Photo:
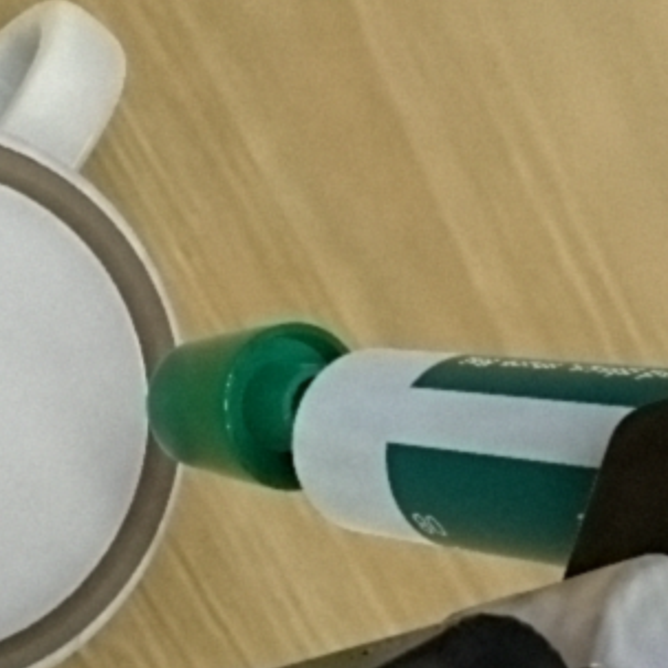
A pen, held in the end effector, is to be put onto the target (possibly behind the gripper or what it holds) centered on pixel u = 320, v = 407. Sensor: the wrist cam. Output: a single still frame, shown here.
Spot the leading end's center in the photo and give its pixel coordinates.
(370,440)

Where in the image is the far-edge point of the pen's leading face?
(447,443)

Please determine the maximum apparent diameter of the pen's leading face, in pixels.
184

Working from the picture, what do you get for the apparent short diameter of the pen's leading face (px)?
157

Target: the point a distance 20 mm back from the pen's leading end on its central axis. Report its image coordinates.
(482,454)

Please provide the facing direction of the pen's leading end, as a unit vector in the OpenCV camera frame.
[-0.47, -0.05, 0.88]

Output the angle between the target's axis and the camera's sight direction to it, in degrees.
30

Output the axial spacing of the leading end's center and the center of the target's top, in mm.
21.2

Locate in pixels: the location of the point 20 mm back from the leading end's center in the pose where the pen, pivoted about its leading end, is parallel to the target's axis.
(485,447)

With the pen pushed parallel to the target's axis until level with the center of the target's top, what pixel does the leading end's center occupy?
(266,433)

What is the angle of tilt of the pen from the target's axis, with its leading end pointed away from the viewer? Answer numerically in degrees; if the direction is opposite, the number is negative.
+1

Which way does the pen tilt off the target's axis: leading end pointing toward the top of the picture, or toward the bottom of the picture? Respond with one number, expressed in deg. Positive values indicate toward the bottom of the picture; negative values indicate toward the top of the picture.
-2

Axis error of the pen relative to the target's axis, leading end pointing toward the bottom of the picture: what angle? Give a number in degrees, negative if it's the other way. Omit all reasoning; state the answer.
-2

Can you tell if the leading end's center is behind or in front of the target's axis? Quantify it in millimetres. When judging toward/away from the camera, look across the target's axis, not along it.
6.6 mm in front

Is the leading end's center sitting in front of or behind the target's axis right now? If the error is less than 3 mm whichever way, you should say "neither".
in front
